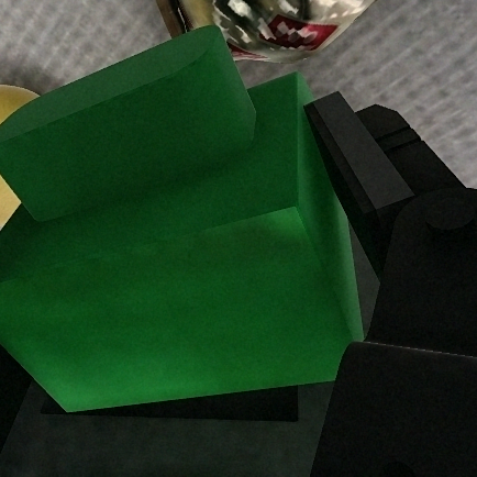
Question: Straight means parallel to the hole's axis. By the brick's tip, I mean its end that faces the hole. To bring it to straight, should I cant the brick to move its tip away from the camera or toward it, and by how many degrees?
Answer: Tip away from the camera, 9.8°
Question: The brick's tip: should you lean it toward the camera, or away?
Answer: away
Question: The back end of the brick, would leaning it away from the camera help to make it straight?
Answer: No
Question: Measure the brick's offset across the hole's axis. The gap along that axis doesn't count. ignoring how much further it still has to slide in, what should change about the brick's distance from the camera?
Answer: make it farther
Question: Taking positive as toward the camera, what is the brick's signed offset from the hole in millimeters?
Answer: +15.9 mm
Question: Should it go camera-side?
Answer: No.
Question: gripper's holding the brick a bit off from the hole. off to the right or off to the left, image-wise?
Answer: to the right
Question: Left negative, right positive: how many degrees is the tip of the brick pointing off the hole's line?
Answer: 10.8°
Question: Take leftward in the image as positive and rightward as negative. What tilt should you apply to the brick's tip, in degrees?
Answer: 10.8°
